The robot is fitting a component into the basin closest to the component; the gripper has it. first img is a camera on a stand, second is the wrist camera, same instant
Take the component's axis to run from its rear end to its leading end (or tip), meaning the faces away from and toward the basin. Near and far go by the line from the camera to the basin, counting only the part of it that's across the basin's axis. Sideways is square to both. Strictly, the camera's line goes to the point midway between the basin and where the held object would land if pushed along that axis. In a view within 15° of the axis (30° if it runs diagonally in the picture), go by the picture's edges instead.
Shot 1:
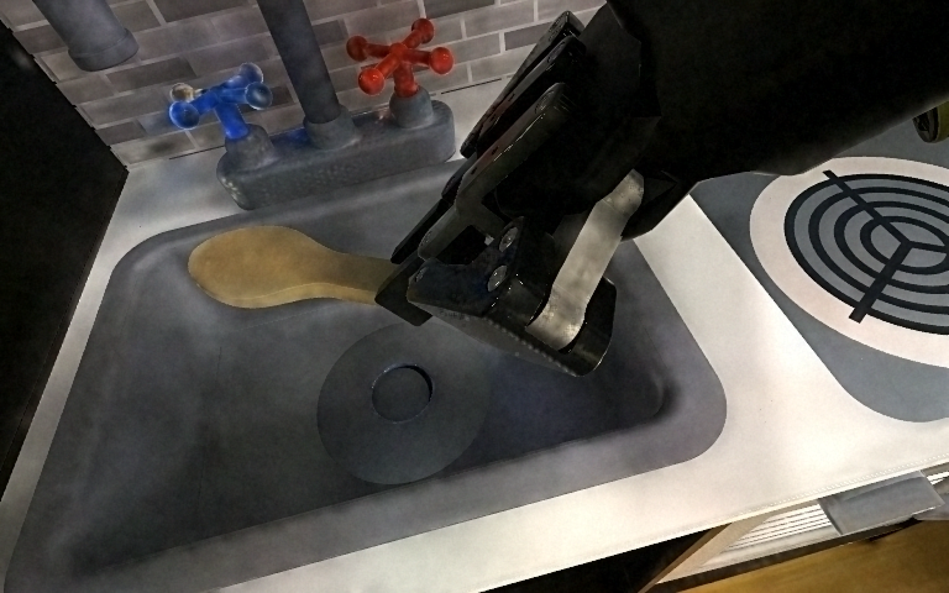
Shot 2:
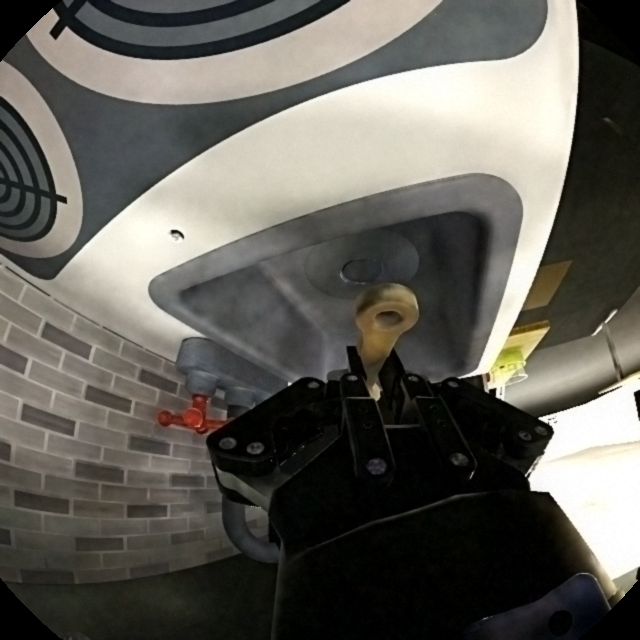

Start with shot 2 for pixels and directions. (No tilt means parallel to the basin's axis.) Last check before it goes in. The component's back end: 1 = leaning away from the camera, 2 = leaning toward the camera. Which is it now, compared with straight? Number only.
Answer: 2
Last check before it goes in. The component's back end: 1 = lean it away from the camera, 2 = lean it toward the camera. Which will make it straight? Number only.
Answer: 1
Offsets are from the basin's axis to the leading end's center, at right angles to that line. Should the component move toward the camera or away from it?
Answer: away
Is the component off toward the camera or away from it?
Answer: toward
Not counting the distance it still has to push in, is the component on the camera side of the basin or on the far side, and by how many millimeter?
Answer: On the camera side, 10.2 mm.
